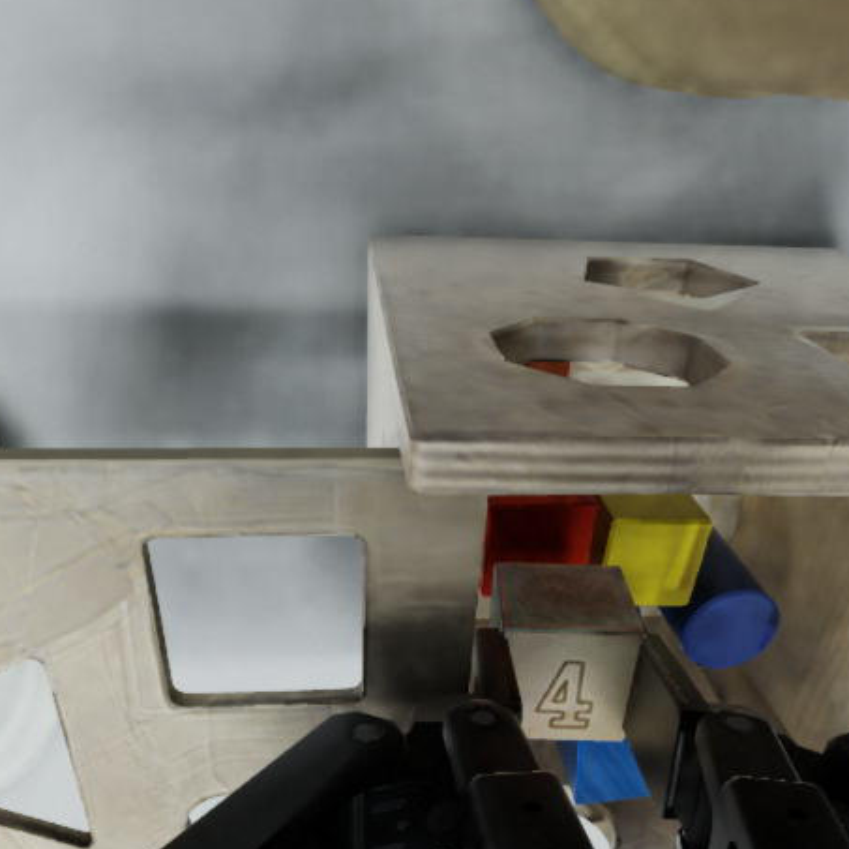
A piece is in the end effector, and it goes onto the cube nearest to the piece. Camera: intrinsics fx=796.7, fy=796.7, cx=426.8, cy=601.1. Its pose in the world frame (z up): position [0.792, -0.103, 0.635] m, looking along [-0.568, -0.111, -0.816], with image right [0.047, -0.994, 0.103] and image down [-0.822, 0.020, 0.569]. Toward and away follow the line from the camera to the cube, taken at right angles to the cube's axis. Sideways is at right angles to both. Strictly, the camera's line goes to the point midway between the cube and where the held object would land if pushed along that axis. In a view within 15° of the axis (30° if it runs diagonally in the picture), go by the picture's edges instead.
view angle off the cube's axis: 34°
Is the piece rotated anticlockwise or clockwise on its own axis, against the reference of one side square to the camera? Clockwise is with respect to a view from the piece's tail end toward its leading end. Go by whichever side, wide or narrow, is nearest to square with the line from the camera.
clockwise
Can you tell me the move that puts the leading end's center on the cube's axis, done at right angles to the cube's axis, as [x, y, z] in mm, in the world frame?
[1.5, -2.7, 0.0]
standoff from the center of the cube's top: 26.6 mm
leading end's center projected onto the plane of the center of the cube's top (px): (527, 557)
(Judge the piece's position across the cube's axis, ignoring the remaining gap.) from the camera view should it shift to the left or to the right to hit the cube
to the right
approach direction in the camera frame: [-0.10, -0.57, 0.82]
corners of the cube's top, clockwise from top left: (488, 505), (599, 502), (584, 595), (481, 599)
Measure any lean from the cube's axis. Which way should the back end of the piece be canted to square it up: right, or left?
It should be canted right.
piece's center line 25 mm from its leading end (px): (564, 680)
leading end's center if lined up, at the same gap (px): (562, 610)
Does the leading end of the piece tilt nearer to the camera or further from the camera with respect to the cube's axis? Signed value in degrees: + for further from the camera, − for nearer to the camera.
5
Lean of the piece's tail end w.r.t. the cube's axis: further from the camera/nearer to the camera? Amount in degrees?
nearer, 5°
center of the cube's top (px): (538, 552)
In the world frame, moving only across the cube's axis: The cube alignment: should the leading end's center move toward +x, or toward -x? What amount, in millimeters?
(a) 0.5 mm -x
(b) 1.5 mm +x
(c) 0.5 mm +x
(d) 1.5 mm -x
b
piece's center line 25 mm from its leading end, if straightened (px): (577, 683)
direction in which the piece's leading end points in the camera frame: [0.01, -0.54, 0.84]
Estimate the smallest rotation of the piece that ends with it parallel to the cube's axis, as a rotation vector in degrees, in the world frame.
[7, -2, 0]
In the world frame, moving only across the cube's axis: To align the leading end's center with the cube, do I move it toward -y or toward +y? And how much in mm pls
-y, 2.7 mm
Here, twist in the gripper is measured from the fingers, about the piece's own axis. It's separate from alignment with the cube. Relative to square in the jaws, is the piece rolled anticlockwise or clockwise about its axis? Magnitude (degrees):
0°
